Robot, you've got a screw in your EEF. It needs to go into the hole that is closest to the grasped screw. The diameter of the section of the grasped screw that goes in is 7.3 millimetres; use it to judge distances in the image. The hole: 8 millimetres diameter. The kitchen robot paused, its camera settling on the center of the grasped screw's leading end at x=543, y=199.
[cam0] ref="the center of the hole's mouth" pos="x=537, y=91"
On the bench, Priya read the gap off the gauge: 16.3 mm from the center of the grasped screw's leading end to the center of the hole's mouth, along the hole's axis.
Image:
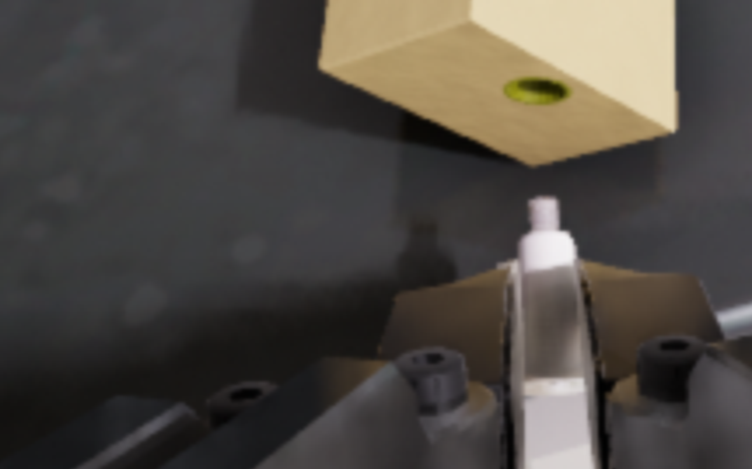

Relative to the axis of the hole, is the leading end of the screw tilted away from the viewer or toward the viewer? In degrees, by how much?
0°

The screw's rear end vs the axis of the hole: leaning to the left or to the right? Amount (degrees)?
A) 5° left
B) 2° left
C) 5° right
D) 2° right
C

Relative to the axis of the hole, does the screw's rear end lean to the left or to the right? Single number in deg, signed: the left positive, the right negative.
-5

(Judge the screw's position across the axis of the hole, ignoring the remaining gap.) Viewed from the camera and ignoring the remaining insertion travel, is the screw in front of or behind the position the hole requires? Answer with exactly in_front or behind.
in_front

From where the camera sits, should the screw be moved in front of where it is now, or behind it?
behind
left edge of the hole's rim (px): x=507, y=90
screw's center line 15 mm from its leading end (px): x=549, y=316
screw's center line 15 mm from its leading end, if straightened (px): x=538, y=316
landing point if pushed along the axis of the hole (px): x=547, y=84
